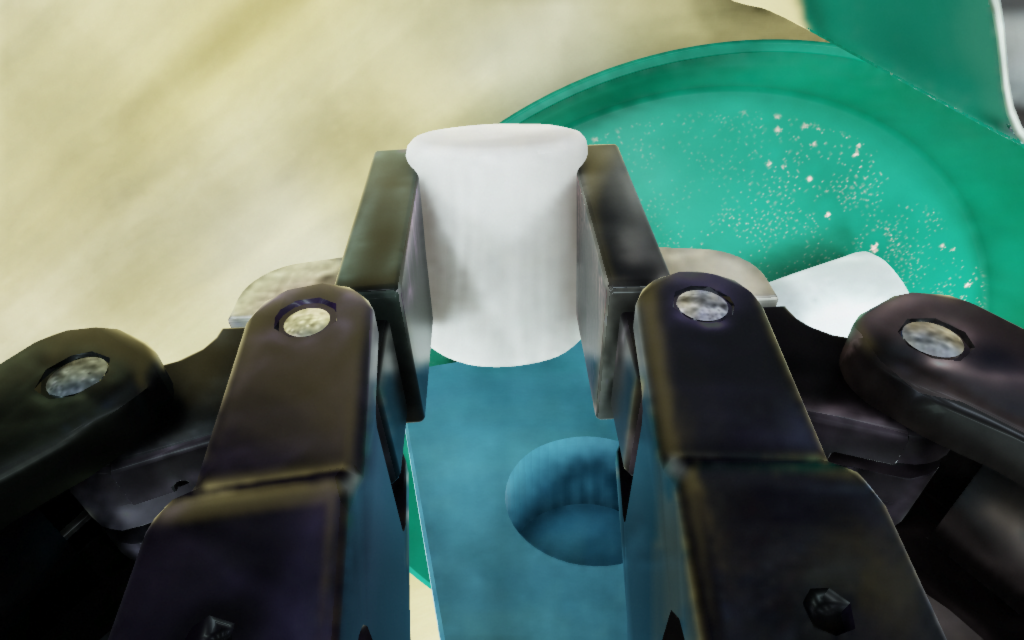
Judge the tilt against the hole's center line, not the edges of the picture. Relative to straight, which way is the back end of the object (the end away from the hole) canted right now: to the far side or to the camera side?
Far side

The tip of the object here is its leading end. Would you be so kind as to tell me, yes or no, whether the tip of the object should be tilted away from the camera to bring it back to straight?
Yes

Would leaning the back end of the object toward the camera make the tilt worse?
No

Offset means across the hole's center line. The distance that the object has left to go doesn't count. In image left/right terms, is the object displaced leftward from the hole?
Yes

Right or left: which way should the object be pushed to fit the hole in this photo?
It should be pushed to the right.

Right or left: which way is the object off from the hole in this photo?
It's off to the left.

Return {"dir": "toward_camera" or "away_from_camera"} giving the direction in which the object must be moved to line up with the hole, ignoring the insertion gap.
{"dir": "toward_camera"}
